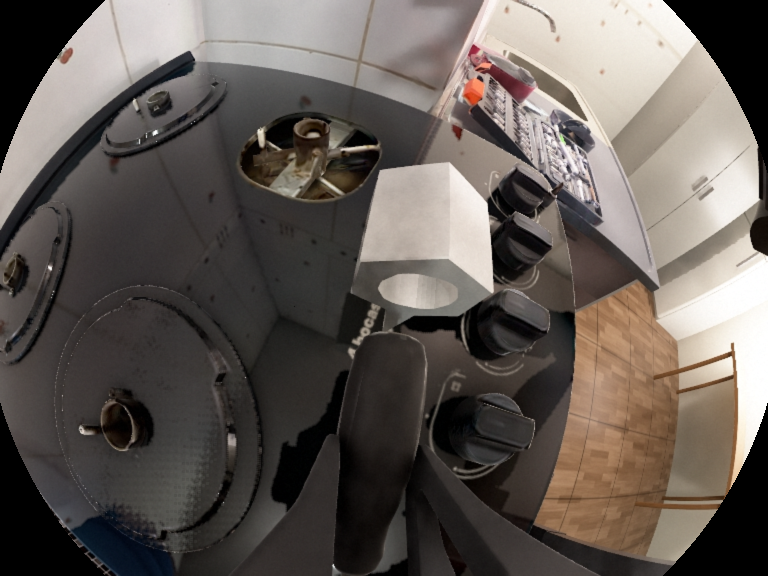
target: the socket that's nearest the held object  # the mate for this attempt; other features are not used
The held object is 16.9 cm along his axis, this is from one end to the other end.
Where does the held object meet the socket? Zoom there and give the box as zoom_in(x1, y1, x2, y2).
zoom_in(170, 146, 600, 576)
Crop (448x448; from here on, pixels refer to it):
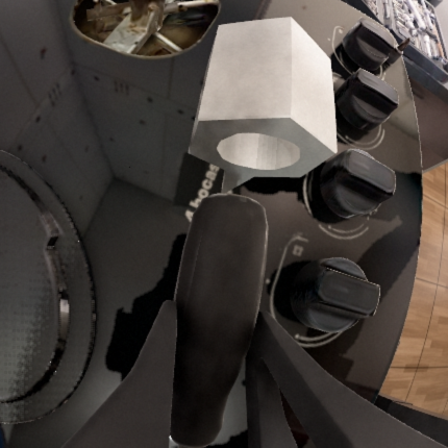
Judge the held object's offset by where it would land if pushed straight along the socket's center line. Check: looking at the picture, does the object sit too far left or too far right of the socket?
Too far left
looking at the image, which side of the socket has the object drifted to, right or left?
left
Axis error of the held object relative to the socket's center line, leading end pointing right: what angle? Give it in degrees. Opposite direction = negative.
2
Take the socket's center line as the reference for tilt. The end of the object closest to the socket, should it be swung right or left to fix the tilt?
It should be swung left.
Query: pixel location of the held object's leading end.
(234, 197)
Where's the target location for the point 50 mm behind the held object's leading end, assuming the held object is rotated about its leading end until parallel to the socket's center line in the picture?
(211, 351)
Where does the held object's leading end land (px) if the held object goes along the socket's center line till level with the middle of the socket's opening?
(240, 151)
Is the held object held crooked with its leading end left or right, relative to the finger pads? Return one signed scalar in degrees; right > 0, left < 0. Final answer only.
0
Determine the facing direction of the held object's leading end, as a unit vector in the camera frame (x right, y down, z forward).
[0.16, -0.93, 0.32]
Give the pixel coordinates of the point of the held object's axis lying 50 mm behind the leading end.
(208, 346)
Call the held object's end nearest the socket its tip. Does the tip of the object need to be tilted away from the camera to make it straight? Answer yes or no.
yes
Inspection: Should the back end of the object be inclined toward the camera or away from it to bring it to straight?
The back end should be inclined 6° toward the camera.
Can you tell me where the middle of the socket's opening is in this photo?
(258, 153)
